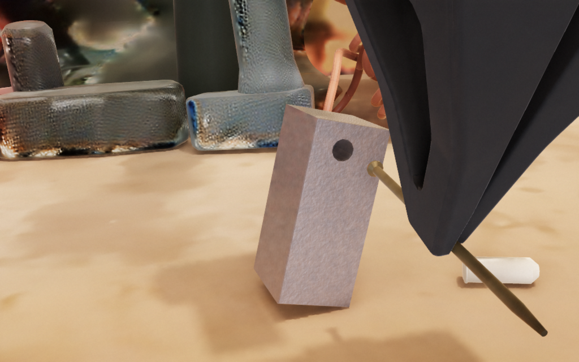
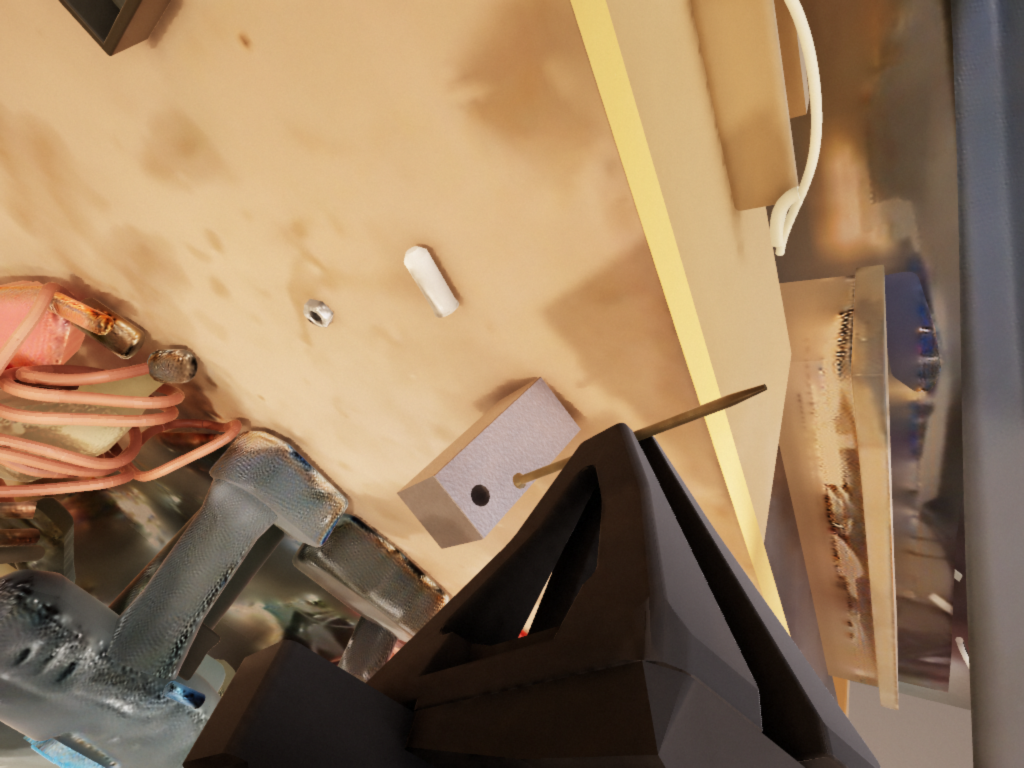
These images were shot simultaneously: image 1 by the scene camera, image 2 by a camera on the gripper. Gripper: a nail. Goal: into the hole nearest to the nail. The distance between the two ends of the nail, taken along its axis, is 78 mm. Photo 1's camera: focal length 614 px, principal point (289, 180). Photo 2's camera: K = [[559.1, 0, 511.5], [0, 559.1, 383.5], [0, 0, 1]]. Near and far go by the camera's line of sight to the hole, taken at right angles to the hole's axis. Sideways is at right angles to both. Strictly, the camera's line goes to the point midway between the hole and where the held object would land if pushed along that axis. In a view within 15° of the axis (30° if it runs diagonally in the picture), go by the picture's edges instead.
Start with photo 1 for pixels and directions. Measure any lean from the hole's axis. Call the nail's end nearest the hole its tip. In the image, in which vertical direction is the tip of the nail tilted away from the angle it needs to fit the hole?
Up
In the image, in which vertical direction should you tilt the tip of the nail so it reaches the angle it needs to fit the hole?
Down
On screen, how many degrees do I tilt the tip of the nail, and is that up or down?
8°, down
